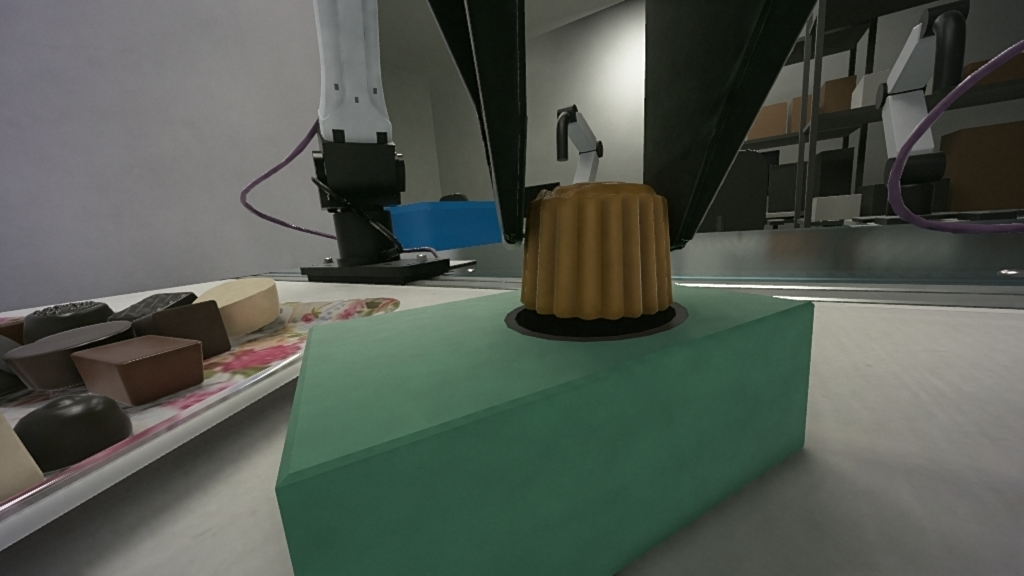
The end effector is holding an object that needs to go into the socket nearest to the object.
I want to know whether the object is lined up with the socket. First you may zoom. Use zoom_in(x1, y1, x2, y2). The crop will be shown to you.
zoom_in(430, 90, 740, 400)
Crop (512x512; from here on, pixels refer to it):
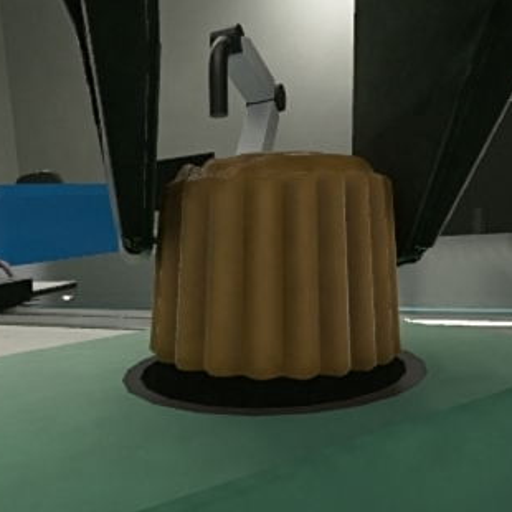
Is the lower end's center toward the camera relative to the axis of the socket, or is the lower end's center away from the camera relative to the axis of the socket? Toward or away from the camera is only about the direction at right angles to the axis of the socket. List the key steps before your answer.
Lower end at (271, 347), socket at (268, 365)
Gap along the axis ≈ 1.7 mm
Pushed straight in, it lands at (271, 361)
Its miss has a component of 4.6 px away from the camera
Scale that way ≈ 2.13 px/mm
Offset = 4.6 / 2.13 = 2.2 mm
=> away
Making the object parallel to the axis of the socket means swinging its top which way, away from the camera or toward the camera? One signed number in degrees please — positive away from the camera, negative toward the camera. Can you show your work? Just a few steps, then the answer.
If it were straight, the object would be seen about 77° from end-on
It's seen about 78° from end-on
Its top leans 78 - 77 = 1° away from the camera, so its lower end points toward the camera
=> -1
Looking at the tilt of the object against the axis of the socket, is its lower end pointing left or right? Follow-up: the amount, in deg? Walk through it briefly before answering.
Lower end at (271, 347)
20 mm back along its center line: (273, 175)
If it were straight, that would be at (264, 175)
The difference has a component of 8.9 px right
At about 9.08 px/mm, that's 8.9 / 9.08 = 1.0 mm
Its top leans asin(1.0 / 20) = 3° that way, so its lower end points left
=> 3° left
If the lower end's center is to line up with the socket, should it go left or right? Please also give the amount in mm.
0.4 mm left
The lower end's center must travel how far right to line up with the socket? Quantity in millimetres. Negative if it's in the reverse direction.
-0.4
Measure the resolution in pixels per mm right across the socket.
8.8
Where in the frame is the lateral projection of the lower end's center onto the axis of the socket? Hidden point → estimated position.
(267, 351)
